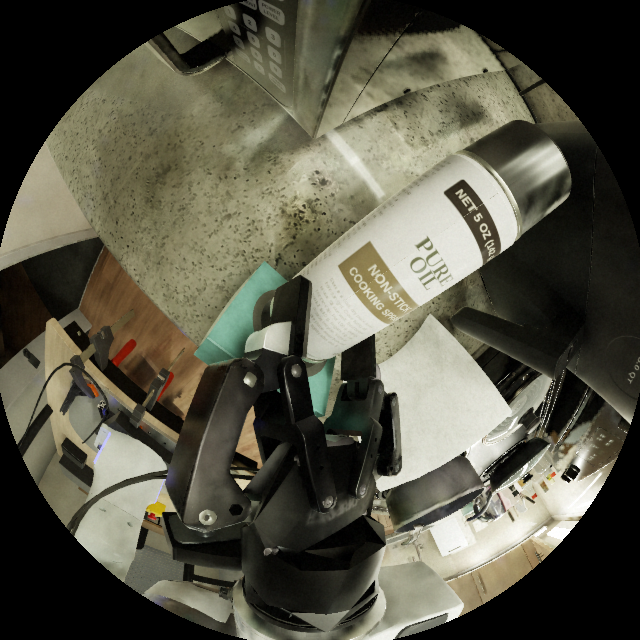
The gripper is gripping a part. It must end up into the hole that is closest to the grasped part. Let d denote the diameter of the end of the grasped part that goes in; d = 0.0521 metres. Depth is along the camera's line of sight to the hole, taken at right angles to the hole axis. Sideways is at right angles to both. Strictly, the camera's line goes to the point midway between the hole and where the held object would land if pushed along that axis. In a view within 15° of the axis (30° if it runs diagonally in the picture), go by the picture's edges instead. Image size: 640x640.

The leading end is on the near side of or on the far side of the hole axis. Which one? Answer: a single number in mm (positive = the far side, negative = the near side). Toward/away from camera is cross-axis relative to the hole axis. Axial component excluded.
-7.1

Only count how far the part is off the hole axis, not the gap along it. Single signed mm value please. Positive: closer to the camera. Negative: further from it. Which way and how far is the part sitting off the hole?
7.1

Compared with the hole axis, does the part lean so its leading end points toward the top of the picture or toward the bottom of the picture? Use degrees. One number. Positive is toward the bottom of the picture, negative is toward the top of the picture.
1

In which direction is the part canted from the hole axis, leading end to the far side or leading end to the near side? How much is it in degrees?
near side, 4°

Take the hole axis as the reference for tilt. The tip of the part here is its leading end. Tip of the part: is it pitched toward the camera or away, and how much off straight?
Toward, 4°
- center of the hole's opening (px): (294, 330)
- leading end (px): (302, 325)
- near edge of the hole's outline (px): (270, 347)
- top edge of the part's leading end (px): (279, 292)
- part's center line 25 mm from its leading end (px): (332, 304)
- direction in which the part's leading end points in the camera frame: [-0.71, 0.49, 0.50]
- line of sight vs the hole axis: 48°
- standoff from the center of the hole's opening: 14.2 mm
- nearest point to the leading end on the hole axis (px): (308, 321)
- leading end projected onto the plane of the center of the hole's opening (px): (289, 334)
